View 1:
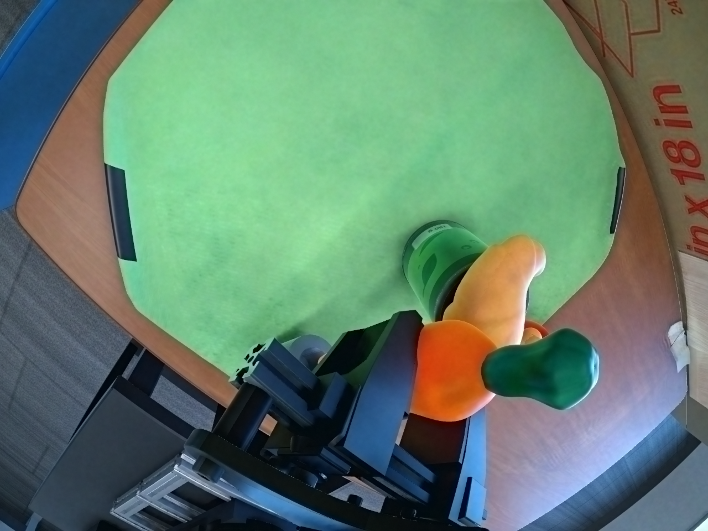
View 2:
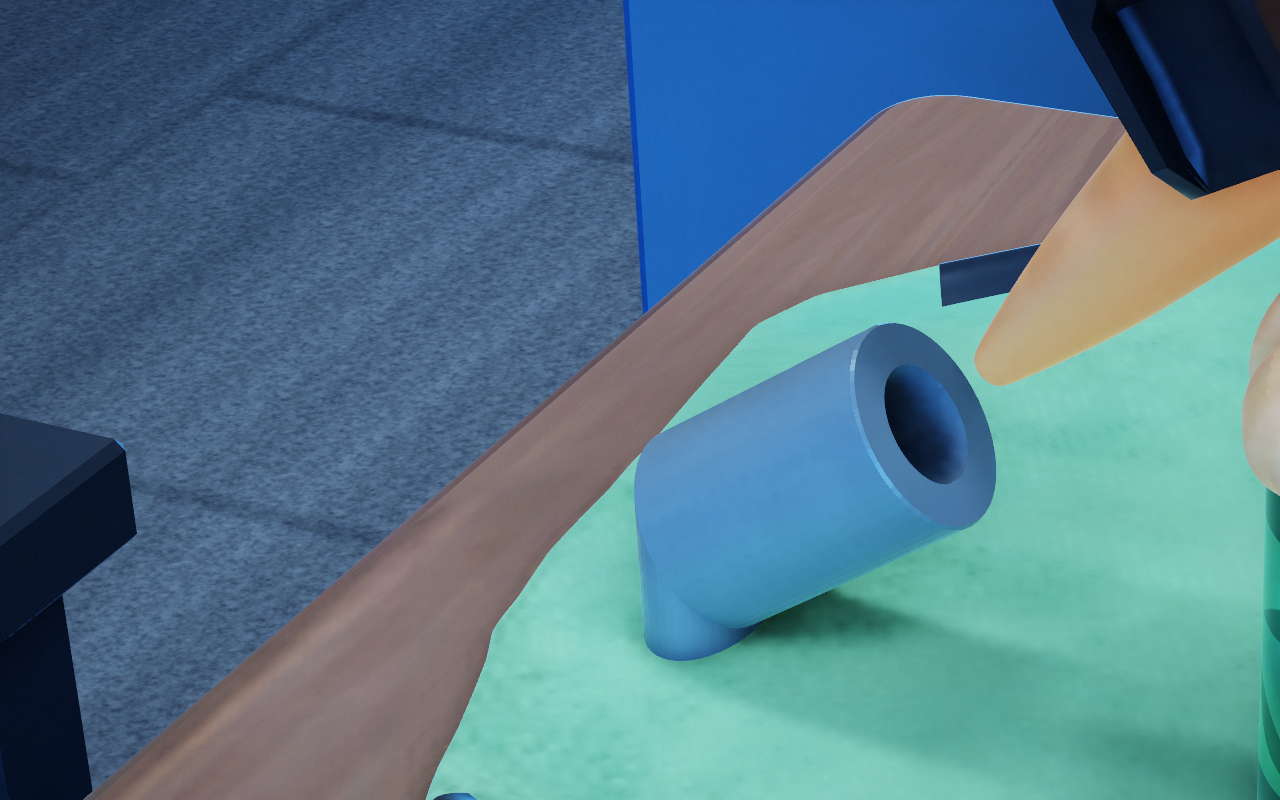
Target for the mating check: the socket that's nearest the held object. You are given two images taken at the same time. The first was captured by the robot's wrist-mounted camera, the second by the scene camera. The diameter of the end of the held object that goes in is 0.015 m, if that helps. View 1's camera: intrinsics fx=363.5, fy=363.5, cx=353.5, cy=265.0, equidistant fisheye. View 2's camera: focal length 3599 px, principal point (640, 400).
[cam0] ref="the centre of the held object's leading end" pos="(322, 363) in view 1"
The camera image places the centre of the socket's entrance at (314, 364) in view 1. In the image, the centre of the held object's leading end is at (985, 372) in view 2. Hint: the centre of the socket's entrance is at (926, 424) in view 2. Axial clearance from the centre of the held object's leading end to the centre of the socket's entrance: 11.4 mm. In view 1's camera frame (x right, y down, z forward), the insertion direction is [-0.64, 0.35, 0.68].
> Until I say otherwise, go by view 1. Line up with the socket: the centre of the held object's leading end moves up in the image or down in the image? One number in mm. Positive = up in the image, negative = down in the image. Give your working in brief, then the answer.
Leading end at (322, 363), socket at (314, 364)
Gap along the axis ≈ 11.4 mm
Pushed straight in, it lands at (309, 366)
Its miss has a component of 0.3 px down in the image
Scale that way ≈ 2.02 px/mm
Offset = 0.3 / 2.02 = 0.1 mm
Answer: 0.1
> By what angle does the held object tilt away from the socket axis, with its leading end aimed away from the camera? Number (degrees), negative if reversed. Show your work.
Leading end at (322, 363)
50 mm back along its center line: (389, 365)
If it were straight, that would be at (402, 340)
The difference has a component of 16.5 px towards the camera
At about 1.86 px/mm, that's 16.5 / 1.86 = 8.9 mm
Its back end leans asin(8.9 / 50) = 10° that way, so its leading end points away from the camera
Answer: 10
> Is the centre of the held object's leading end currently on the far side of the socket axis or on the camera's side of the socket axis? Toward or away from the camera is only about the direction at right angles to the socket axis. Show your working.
View 1: leading end at (322, 363), socket at (314, 364)
View 2: leading end at (985, 372), socket at (926, 424)
Let g be the gap along the axis, d the offset away from view 1's camera, and s the offset downward in view 1
s ≈ 0.1 mm
In view 1 it looks 3.9 mm out along the axis: 0.58 g + 0.81 d = 3.9
In view 2 it looks 10.5 mm out along the axis: 0.84 g - 0.28 d - 0.45 s = 10.5
Solving: g = 11.4 mm, d = -3.4 mm
Answer: Camera's side
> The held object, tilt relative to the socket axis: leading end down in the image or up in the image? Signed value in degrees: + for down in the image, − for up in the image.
-8
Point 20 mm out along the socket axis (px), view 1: (339, 358)
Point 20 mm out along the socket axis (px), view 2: (1037, 371)
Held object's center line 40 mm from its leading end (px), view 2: (1180, 204)
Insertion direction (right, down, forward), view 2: [-0.72, 0.37, 0.59]
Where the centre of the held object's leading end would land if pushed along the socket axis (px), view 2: (923, 402)
